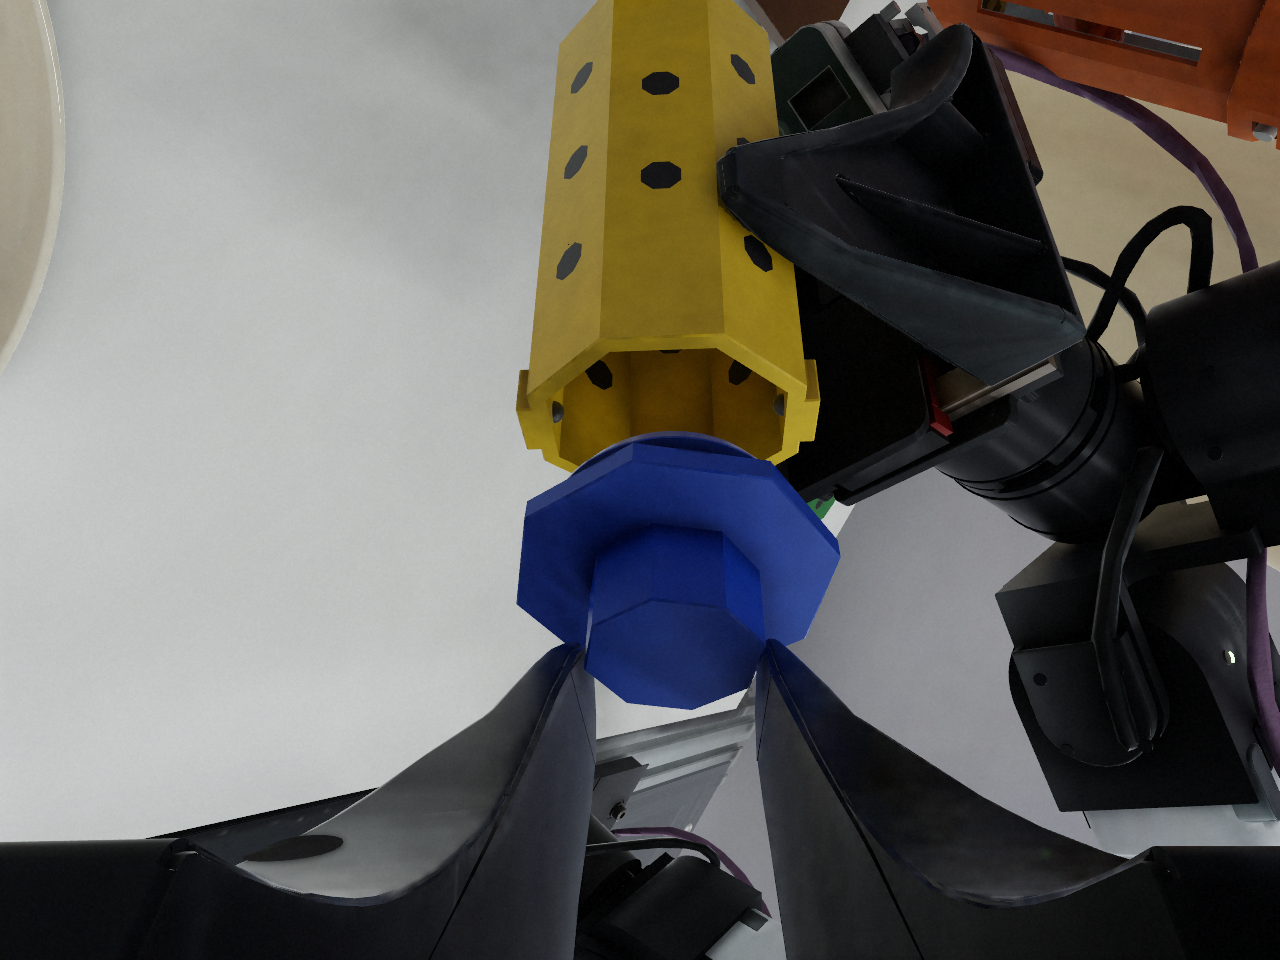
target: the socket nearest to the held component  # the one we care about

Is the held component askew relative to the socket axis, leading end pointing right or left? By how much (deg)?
0.6 degrees right
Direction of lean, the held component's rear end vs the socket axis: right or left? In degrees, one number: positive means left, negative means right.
0.6
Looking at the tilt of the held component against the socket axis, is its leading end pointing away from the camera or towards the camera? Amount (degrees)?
14.6 degrees away
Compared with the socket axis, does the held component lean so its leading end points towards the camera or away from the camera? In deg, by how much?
14.6 degrees away
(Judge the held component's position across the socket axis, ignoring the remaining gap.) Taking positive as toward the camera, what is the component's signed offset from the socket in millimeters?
+0.7 mm
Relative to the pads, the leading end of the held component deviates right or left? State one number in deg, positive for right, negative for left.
0.7
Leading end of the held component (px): (673, 512)
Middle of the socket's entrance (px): (667, 426)
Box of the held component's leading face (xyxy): [562, 426, 784, 586]
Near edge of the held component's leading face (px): (672, 426)
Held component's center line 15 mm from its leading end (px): (673, 582)
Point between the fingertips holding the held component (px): (669, 621)
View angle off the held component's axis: 44.4 degrees
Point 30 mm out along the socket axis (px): (668, 583)
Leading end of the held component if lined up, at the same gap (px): (668, 514)
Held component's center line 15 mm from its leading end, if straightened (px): (674, 596)
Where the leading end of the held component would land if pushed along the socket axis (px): (672, 424)
